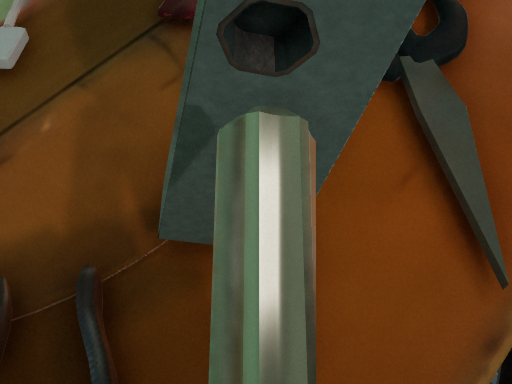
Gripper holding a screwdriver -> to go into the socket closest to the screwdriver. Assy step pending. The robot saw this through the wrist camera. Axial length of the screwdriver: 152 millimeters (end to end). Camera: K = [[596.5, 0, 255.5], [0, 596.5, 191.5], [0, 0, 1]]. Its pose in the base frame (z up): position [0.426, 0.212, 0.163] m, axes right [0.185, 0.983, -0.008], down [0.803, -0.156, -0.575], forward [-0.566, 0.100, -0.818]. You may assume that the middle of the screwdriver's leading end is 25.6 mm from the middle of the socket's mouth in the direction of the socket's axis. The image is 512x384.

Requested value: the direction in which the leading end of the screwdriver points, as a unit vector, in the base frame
[-0.97, 0.19, 0.17]
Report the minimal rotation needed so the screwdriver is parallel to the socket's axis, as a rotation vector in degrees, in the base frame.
[-2, -10, 1]
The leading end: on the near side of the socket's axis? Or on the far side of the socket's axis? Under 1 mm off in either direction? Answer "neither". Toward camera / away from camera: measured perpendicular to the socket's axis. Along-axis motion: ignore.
near side
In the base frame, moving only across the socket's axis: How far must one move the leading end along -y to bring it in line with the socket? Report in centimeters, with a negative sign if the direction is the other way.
-0.1
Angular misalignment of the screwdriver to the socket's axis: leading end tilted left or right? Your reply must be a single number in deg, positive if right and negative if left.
0.9
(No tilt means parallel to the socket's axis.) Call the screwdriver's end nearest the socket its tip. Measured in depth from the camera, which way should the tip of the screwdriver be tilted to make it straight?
Away from the camera
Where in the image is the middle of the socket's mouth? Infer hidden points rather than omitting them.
(269,38)
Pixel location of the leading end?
(267,122)
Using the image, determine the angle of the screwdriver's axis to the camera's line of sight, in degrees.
58.1°
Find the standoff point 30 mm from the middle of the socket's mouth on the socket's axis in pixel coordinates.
(271,160)
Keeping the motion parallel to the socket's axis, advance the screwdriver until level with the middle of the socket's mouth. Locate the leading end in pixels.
(265,19)
